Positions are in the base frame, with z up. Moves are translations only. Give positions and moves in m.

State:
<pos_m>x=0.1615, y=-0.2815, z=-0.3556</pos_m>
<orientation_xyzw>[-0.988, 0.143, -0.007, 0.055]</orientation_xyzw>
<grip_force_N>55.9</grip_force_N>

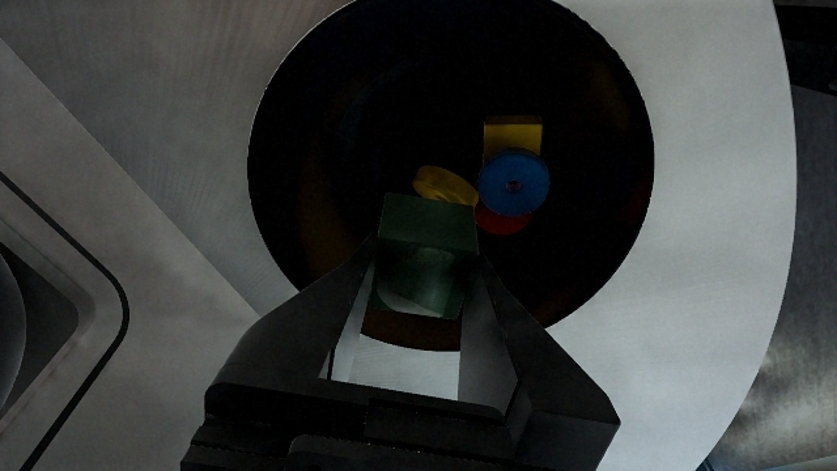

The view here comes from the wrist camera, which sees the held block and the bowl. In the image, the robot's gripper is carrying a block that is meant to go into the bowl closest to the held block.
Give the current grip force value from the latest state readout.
55.9 N
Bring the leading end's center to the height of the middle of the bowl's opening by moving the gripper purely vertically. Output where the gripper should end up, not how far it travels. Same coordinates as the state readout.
x=0.1615, y=-0.2815, z=-0.3593
